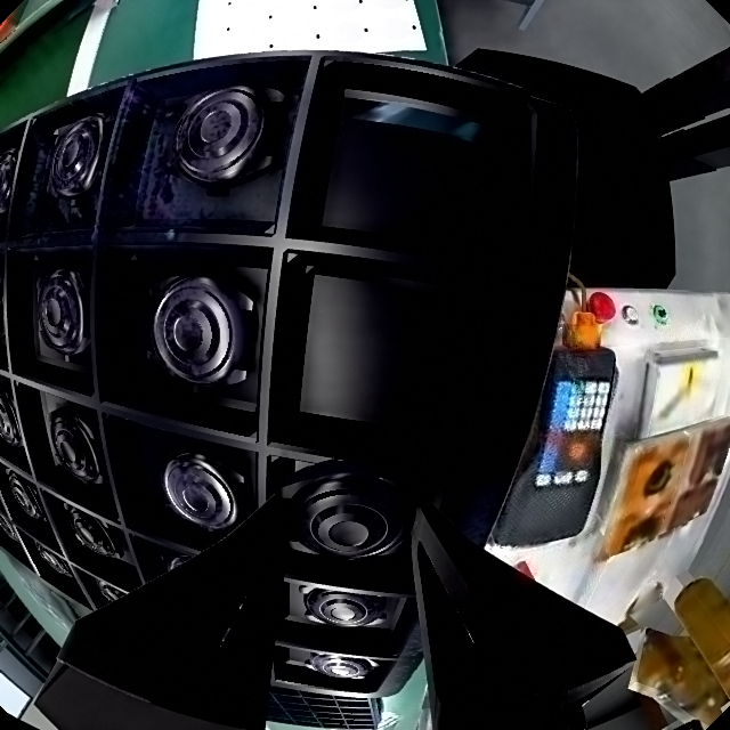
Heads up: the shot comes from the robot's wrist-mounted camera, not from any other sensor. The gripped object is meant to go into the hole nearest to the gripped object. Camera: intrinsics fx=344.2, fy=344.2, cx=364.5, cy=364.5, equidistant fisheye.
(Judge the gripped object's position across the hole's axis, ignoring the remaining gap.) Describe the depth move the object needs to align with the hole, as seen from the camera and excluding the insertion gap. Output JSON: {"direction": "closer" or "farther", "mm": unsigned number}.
{"direction": "farther", "mm": 21.3}
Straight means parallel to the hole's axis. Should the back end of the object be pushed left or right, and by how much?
Left, 4.2°
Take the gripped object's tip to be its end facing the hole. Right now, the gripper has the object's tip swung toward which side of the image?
Left
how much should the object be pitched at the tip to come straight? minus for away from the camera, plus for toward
-7.8°
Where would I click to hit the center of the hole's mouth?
(358, 539)
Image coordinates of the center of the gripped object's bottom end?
(349, 503)
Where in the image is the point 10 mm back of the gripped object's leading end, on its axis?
(349, 527)
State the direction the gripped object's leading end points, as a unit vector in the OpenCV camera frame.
[-0.02, -0.39, 0.92]
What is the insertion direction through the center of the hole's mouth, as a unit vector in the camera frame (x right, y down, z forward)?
[0.04, -0.25, 0.97]
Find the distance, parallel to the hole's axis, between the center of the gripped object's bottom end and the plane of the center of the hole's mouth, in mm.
6.1 mm
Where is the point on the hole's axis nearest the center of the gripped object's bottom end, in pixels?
(357, 550)
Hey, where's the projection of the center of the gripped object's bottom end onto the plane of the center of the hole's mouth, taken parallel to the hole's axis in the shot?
(351, 492)
